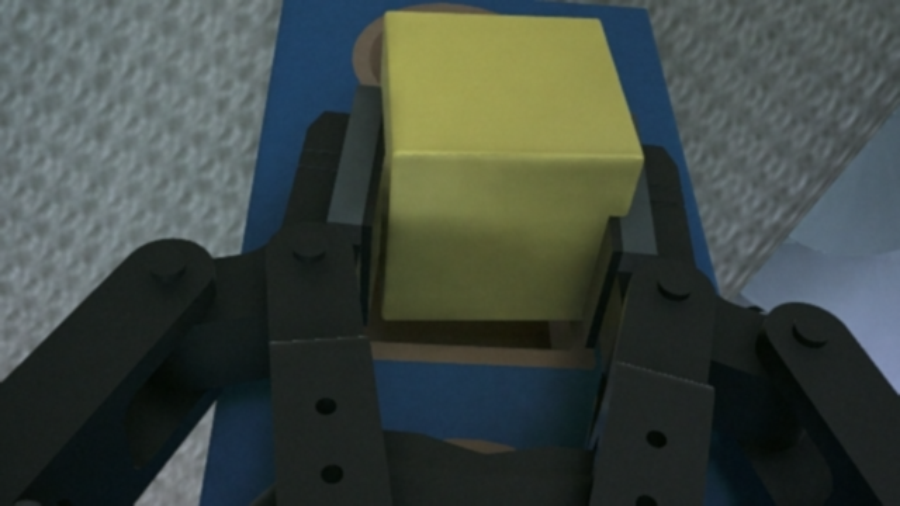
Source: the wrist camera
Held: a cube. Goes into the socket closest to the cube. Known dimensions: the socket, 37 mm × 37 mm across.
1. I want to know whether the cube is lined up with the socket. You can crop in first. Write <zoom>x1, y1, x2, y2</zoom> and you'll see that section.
<zoom>240, 0, 720, 480</zoom>
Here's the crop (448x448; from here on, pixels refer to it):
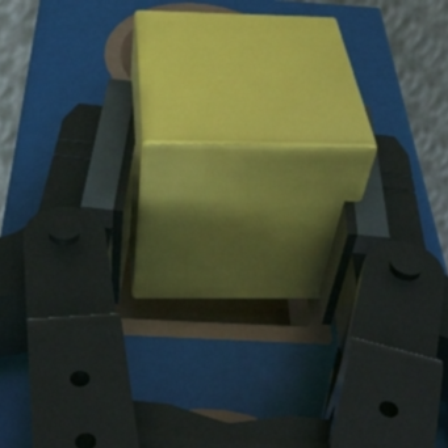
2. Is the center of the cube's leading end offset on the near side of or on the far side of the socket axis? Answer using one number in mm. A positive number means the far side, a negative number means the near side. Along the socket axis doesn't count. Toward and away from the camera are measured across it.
+2.7
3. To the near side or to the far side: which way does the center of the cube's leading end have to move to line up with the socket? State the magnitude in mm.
Near side, 2.7 mm
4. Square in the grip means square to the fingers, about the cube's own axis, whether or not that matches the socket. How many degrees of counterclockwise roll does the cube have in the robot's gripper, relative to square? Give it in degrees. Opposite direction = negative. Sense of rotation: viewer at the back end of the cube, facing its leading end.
+8
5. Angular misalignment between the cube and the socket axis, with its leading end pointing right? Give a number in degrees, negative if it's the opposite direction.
0
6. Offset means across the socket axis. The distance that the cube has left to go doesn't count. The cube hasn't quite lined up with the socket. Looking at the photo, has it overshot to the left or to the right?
It has overshot to the right.
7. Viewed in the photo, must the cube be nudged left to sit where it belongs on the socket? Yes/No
Yes
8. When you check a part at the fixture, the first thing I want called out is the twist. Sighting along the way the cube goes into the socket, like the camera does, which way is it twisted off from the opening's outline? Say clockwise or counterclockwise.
counterclockwise
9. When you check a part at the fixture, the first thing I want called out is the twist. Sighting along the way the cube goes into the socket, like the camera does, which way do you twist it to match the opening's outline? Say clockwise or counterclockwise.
clockwise
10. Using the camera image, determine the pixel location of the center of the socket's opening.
(205, 244)
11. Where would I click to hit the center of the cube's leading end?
(223, 227)
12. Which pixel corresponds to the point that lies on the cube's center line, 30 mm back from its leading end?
(243, 103)
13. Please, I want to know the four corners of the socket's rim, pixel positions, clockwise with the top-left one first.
(112, 172), (292, 182), (310, 327), (103, 317)
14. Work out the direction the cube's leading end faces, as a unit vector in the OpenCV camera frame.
[-0.09, 0.69, 0.72]
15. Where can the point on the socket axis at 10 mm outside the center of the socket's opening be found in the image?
(211, 208)
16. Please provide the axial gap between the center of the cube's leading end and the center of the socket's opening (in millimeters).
2.6 mm
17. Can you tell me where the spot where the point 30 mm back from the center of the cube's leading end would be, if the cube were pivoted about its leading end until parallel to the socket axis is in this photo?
(244, 106)
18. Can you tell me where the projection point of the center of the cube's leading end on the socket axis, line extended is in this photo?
(206, 235)
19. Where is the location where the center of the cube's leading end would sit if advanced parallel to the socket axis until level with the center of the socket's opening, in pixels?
(221, 236)
